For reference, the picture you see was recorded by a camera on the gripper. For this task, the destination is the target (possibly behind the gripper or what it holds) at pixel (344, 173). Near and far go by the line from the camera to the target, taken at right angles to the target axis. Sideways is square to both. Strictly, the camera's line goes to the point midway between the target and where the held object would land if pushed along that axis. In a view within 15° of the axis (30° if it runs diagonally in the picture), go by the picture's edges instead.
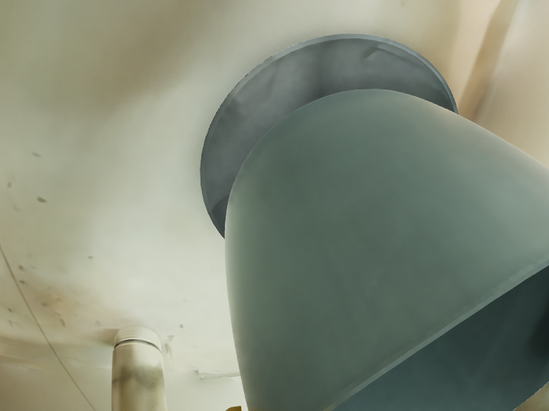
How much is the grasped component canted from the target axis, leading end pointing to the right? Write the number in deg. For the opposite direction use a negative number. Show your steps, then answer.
Leading end at (349, 203)
50 mm back along its center line: (384, 255)
If it were straight, that would be at (383, 255)
The difference has a component of 1.0 px to the right
At about 1.86 px/mm, that's 1.0 / 1.86 = 0.5 mm
Its rear end leans asin(0.5 / 50) = 1° that way, so its leading end points to the left
Final answer: -1
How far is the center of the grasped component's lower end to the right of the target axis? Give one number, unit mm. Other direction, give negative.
-7.6
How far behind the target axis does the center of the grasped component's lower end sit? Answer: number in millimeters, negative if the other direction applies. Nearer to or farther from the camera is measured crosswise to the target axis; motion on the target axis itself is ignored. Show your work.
Leading end at (349, 203), target at (344, 173)
Gap along the axis ≈ 11.8 mm
Pushed straight in, it lands at (343, 193)
Its miss has a component of 16.4 px away from the viewer
Scale that way ≈ 1.2 px/mm
Offset = 16.4 / 1.2 = 13.7 mm
Final answer: 13.7
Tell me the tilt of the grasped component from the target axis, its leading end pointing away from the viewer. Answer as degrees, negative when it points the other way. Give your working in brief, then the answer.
Leading end at (349, 203)
50 mm back along its center line: (384, 255)
If it were straight, that would be at (383, 255)
The difference has a component of 1.0 px away from the viewer
At about 1.15 px/mm, that's 1.0 / 1.15 = 0.9 mm
Its rear end leans asin(0.9 / 50) = 1° that way, so its leading end points toward the viewer
Final answer: -1
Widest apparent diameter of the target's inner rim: 264 px
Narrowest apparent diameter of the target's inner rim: 217 px
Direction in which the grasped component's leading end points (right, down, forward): [-0.36, -0.48, 0.80]
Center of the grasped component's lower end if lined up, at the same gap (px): (351, 182)
